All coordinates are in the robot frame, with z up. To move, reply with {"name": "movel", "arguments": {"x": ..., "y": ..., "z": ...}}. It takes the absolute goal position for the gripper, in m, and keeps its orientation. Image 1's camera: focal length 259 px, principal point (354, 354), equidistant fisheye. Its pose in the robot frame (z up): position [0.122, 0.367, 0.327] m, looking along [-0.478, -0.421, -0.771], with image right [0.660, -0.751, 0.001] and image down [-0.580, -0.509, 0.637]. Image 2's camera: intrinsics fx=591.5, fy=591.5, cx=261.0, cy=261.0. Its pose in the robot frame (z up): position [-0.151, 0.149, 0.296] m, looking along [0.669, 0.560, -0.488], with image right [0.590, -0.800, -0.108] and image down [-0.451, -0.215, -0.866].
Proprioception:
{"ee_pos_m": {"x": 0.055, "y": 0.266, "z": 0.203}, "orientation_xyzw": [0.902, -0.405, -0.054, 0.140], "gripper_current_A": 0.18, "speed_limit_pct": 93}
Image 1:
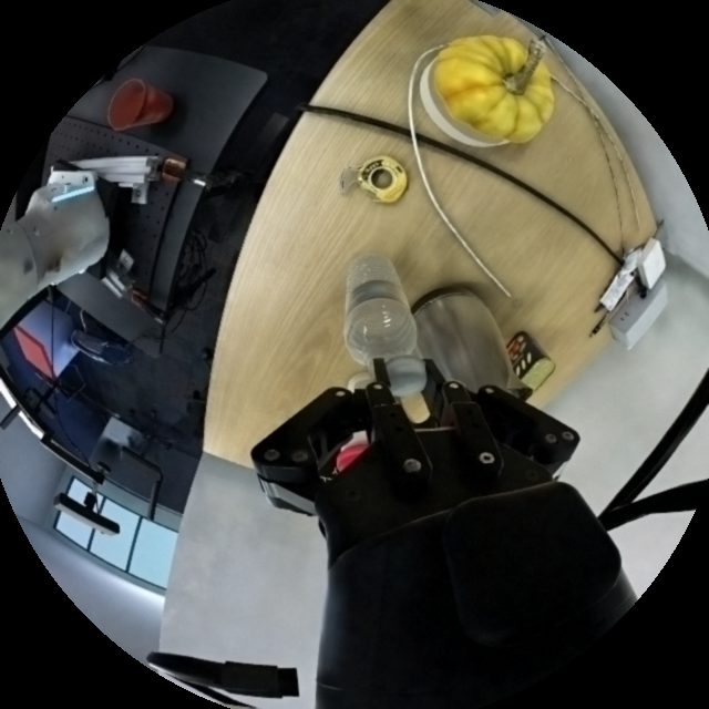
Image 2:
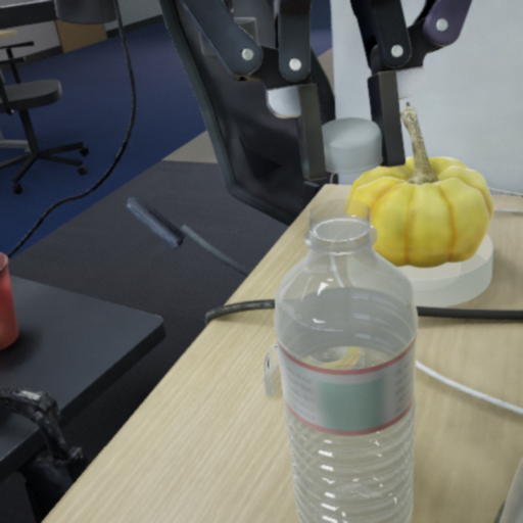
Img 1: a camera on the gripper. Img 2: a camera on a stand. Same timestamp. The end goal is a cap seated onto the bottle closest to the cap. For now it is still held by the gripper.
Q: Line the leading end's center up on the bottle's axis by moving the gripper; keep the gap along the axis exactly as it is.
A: {"name": "movel", "arguments": {"x": 0.036, "y": 0.261, "z": 0.203}}
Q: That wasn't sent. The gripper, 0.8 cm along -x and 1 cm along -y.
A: {"name": "movel", "arguments": {"x": 0.047, "y": 0.256, "z": 0.203}}
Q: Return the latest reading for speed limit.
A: 93%
